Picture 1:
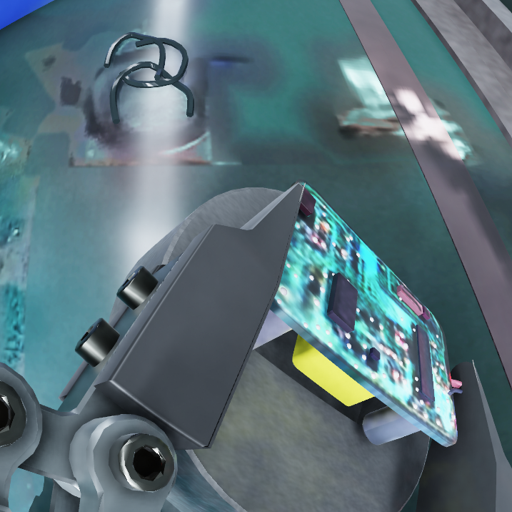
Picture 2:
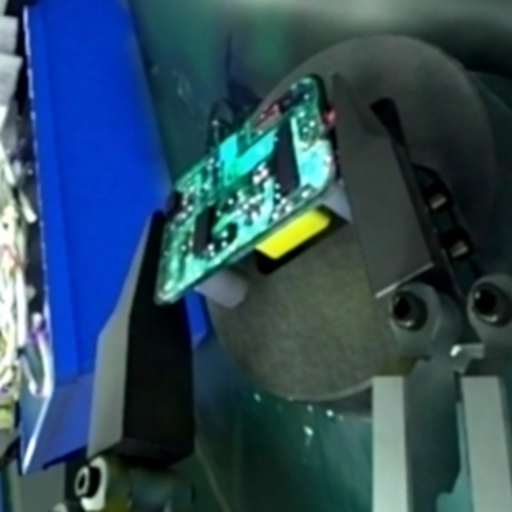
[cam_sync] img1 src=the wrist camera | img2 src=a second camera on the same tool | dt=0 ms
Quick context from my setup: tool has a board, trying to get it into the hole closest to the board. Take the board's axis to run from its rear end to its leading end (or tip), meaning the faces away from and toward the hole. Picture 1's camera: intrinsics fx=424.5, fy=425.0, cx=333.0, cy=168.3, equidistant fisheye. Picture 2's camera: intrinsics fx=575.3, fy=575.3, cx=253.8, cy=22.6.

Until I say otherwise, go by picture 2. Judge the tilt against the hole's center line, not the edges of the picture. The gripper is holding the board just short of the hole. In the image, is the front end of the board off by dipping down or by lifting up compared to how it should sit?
down

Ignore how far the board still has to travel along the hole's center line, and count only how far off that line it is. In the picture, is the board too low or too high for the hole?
It's too low in the picture.

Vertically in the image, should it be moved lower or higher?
Higher

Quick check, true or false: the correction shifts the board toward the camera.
False

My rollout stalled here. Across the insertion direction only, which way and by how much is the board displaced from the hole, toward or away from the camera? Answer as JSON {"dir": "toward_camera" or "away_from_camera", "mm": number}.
{"dir": "toward_camera", "mm": 1.6}

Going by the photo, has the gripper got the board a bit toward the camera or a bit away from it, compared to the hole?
A bit toward the camera, 1.6 mm.

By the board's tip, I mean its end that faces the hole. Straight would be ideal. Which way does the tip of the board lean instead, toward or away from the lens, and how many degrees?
Toward the lens, 5°
